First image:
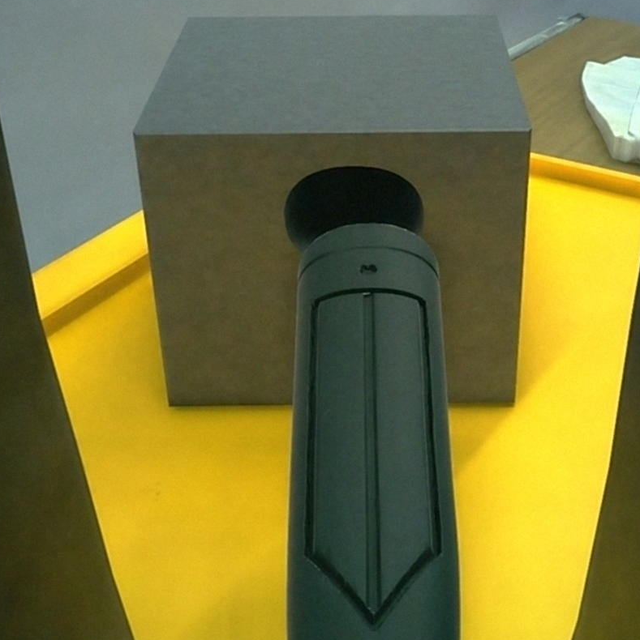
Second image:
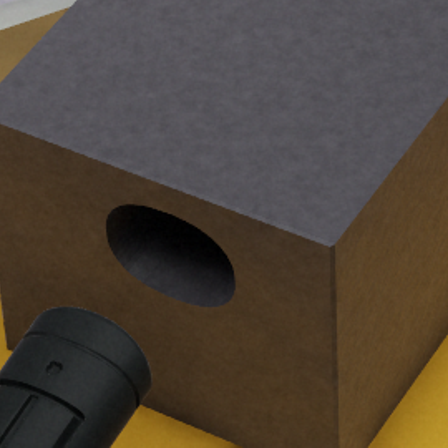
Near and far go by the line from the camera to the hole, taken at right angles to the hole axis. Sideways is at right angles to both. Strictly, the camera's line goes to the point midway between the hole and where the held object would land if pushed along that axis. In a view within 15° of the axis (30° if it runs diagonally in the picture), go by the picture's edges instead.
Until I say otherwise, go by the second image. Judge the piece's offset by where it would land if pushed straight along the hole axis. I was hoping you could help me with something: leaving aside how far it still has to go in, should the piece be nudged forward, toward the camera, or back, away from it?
back
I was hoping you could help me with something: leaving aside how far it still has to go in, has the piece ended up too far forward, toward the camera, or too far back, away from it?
forward
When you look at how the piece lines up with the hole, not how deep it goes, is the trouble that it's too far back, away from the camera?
No
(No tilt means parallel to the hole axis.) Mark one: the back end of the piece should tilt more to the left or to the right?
left
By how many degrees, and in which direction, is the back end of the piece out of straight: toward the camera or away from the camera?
6°, away from the camera
